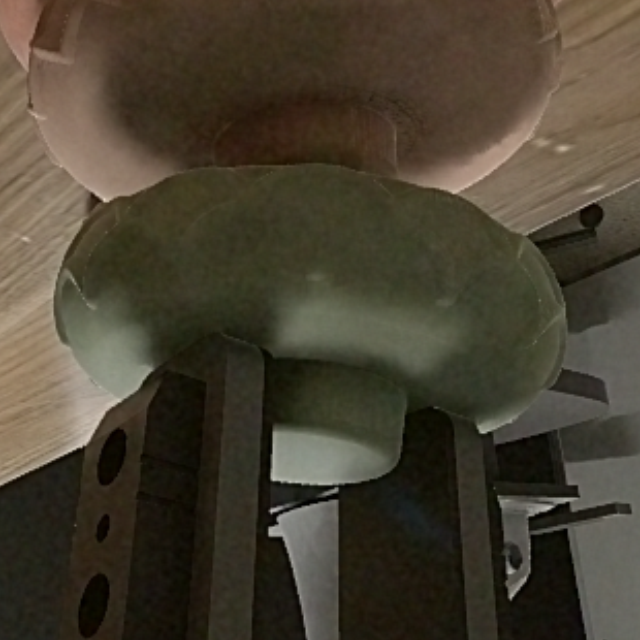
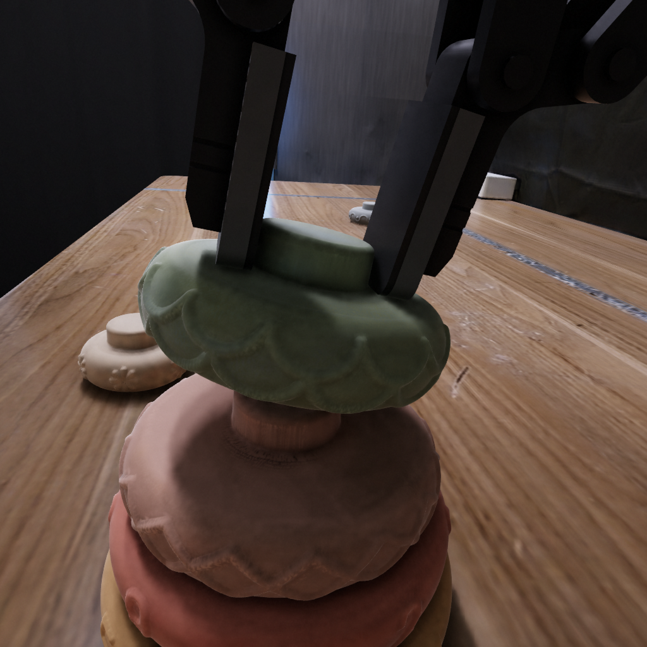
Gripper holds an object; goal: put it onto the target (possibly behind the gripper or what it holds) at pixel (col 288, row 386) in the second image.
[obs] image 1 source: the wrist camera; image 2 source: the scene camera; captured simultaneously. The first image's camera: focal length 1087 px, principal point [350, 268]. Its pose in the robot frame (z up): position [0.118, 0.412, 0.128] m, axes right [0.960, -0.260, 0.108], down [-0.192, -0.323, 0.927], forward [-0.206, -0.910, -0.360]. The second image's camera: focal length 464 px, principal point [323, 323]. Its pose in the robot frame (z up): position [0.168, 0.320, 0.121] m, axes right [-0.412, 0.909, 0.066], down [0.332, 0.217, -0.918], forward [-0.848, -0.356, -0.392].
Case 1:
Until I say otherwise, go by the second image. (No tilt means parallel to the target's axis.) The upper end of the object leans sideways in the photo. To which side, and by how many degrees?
Right, 10.5°
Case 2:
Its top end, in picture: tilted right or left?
right
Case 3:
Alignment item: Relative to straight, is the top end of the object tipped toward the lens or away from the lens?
The top end is tipped 4.4° away from the lens.
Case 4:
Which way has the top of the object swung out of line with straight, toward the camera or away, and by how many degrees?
Away from the camera, 4.4°
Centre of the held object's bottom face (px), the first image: [316, 273]
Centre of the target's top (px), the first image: [309, 201]
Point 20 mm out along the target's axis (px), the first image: [323, 335]
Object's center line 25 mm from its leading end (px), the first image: [300, 449]
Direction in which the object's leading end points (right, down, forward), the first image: [0.07, -0.90, 0.44]
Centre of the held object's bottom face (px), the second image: [290, 345]
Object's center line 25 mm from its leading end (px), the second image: [316, 238]
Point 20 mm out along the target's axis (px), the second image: [291, 308]
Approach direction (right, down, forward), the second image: [-0.07, 0.92, 0.39]
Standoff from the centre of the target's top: 11.0 mm
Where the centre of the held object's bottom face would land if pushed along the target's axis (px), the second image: [288, 386]
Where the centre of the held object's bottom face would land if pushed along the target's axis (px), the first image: [309, 201]
